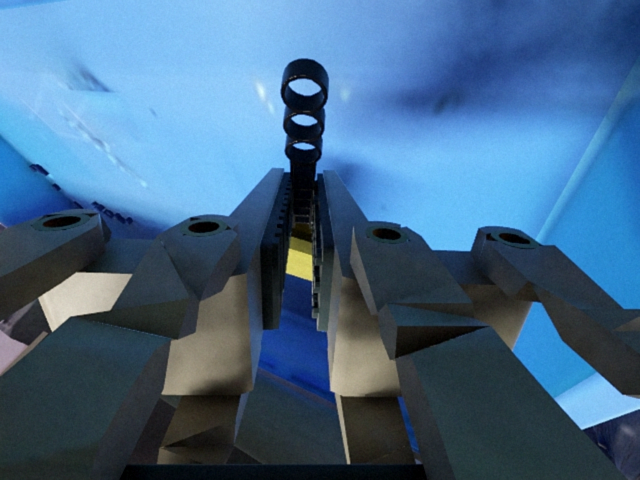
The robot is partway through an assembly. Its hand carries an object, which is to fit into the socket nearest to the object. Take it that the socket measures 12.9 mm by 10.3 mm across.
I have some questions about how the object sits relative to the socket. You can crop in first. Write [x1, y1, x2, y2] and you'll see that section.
[250, 170, 350, 270]
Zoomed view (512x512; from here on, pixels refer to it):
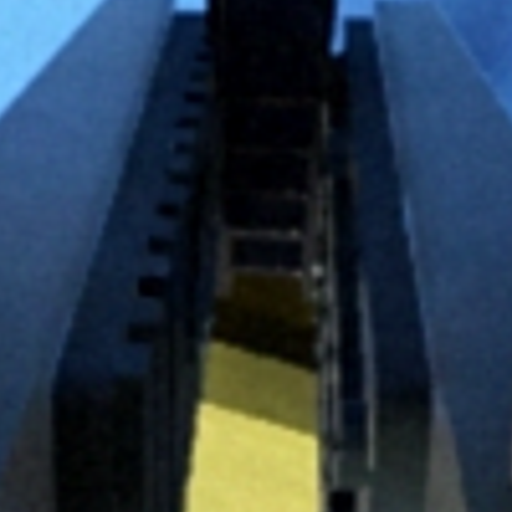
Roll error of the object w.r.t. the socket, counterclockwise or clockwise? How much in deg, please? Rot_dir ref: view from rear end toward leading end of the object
Counterclockwise, 14°
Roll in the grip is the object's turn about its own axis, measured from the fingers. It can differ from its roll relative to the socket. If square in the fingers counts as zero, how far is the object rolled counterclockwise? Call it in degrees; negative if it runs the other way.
-2
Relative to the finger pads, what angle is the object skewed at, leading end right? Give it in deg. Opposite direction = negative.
0
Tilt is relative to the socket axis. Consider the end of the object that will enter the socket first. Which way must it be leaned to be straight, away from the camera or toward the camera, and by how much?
Away from the camera, 2°
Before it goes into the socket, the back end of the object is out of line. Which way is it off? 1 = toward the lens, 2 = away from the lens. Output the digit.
2
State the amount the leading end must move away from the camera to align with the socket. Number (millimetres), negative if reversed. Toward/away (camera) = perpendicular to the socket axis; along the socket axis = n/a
0
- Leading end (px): (267, 270)
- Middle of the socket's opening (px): (263, 294)
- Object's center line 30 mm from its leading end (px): (272, 53)
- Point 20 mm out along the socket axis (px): (265, 181)
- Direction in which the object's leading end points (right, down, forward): [-0.06, 0.38, 0.92]
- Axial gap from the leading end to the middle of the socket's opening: 4 mm
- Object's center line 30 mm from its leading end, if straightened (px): (272, 72)
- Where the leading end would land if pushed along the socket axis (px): (267, 288)
